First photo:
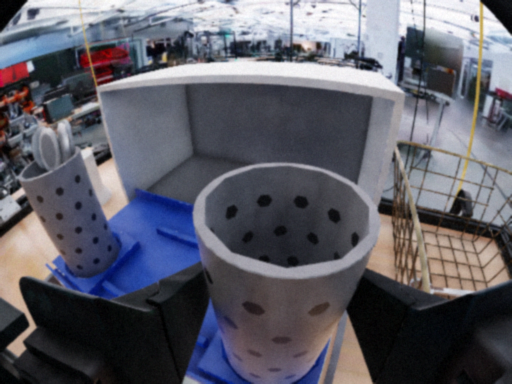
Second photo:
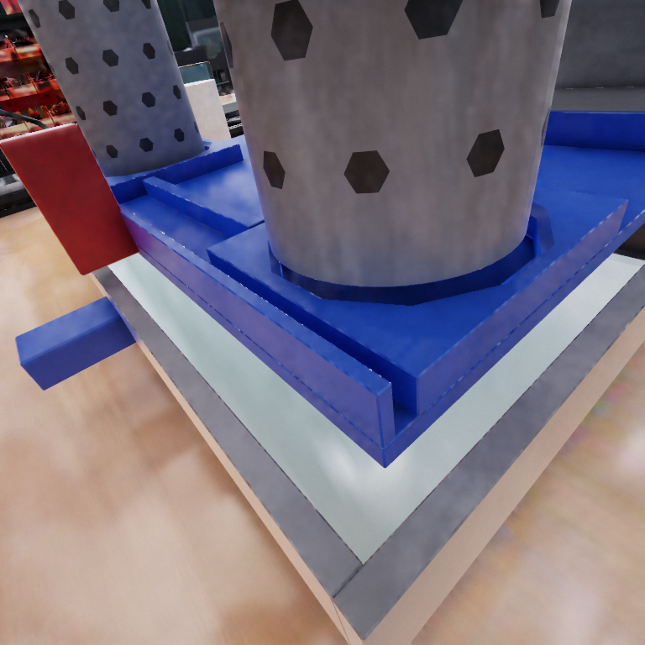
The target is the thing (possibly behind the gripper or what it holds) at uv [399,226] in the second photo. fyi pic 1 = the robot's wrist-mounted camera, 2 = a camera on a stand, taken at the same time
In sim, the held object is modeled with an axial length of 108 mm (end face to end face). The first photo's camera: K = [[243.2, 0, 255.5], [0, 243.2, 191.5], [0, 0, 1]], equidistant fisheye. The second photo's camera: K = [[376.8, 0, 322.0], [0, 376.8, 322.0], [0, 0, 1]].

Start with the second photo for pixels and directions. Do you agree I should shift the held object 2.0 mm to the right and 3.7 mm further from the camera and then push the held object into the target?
Yes. It's already straight, so go ahead.
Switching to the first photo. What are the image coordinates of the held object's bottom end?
(272, 344)
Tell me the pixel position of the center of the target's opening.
(272, 339)
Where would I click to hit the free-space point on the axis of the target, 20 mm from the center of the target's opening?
(274, 327)
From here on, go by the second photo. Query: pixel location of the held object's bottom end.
(390, 223)
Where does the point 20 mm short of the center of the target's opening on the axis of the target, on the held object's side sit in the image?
(395, 139)
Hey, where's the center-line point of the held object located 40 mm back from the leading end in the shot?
(384, 6)
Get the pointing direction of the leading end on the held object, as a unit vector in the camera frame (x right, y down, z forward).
[0.13, 0.80, 0.59]
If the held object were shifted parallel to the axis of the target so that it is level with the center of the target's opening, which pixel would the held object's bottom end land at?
(390, 233)
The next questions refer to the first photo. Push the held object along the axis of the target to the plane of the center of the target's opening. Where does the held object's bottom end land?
(272, 345)
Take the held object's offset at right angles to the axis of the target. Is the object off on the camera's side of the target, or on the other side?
the camera's side
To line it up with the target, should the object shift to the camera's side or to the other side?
the other side
